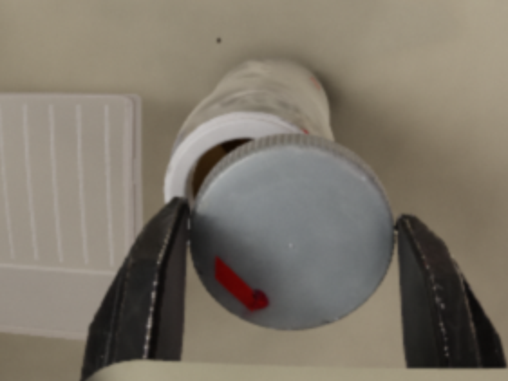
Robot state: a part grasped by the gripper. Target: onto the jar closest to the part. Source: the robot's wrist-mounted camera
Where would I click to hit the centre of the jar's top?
(245, 198)

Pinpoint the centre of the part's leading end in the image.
(291, 230)

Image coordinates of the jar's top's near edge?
(258, 119)

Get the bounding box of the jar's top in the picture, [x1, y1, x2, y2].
[167, 119, 325, 271]

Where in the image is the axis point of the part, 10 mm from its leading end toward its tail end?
(291, 246)

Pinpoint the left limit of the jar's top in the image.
(166, 185)

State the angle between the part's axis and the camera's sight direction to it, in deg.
23

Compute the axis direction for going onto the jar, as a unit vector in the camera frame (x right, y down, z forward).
[-0.05, -0.43, 0.90]

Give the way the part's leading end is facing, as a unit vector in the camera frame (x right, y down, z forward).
[-0.07, -0.45, 0.89]

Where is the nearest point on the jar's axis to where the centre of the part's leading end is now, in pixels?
(240, 215)

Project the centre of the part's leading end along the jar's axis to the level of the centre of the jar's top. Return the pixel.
(293, 211)

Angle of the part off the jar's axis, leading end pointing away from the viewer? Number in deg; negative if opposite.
-1

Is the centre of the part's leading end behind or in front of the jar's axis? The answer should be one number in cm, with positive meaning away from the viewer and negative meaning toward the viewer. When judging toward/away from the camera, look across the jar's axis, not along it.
+0.15
